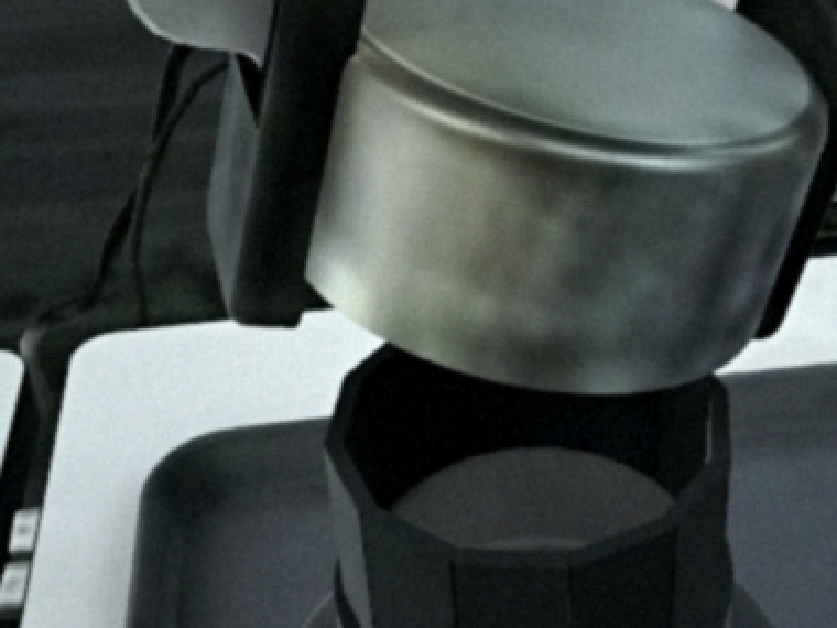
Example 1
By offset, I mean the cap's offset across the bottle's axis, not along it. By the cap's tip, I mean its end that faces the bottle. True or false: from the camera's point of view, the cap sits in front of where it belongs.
False
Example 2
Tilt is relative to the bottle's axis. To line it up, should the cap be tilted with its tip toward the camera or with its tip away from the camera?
Tilt it 4.5° with its tip away from the camera.
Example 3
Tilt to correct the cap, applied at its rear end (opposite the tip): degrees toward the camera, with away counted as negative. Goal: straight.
4.5°
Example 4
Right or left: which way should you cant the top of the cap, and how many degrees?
Left, 13.9 degrees
